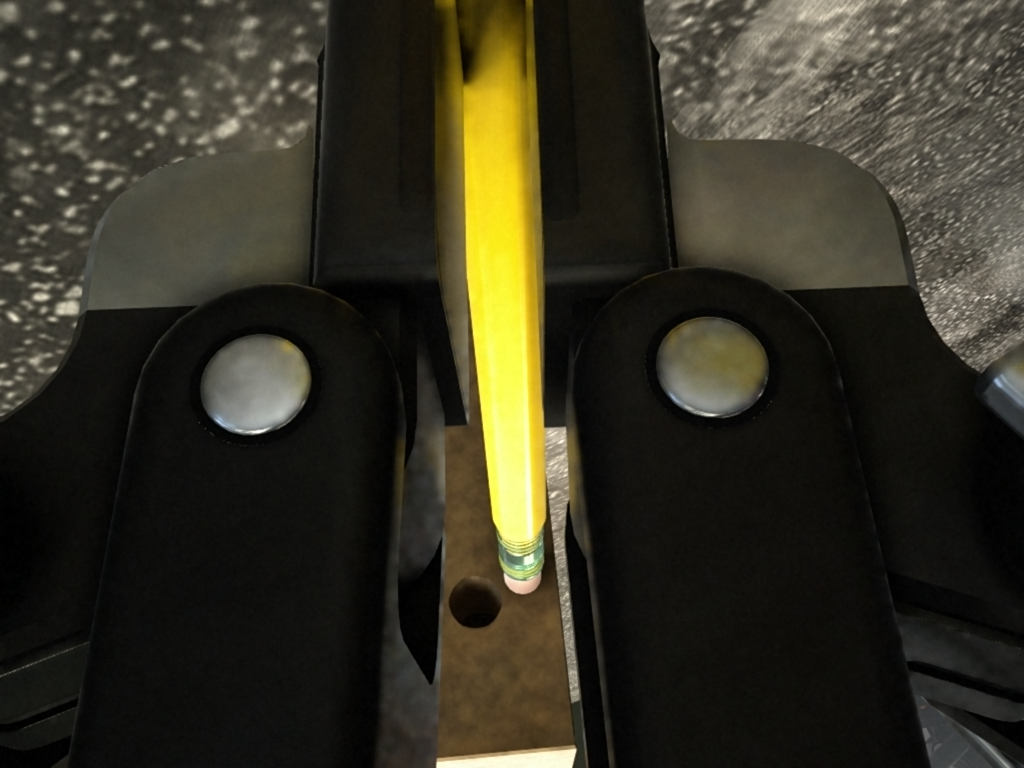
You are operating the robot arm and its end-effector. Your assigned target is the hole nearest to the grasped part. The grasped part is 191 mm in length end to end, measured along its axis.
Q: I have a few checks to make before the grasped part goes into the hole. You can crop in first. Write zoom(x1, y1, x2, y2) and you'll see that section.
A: zoom(460, 440, 710, 690)
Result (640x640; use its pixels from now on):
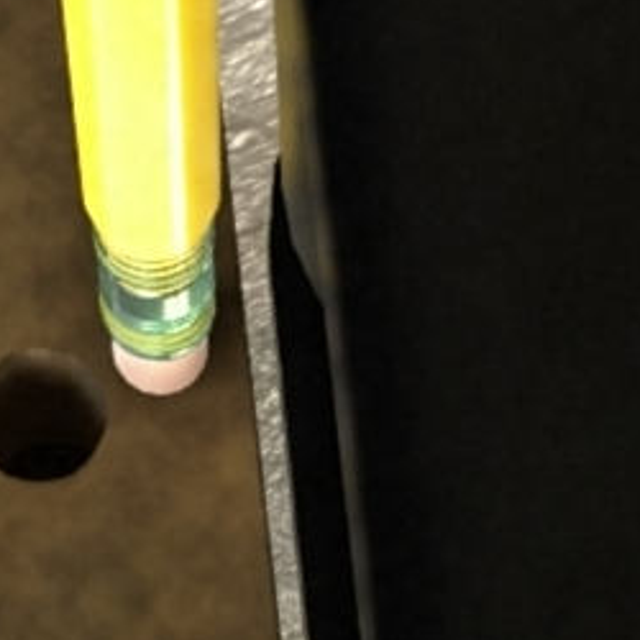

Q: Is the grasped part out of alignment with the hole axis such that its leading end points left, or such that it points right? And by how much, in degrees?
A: 0°

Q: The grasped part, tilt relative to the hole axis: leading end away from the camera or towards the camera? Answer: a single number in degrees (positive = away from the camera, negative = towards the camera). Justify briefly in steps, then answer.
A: If it were straight, the grasped part would be seen about 16° from end-on
It's seen about 21° from end-on
Its tail end leans 21 - 16 = 5° away from the camera, so its leading end points towards the camera
Answer: -5

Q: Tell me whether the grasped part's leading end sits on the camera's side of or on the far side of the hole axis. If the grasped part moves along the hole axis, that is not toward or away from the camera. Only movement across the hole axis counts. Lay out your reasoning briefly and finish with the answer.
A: Leading end at (160, 352), hole at (39, 414)
Gap along the axis ≈ 1.5 mm
Pushed straight in, it lands at (160, 359)
Its miss has a component of 42.6 px away from the camera
Scale that way ≈ 14.66 px/mm
Offset = 42.6 / 14.66 = 2.9 mm
Answer: far side
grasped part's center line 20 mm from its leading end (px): (153, 231)
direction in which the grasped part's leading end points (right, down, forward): [0.03, 0.52, 0.85]
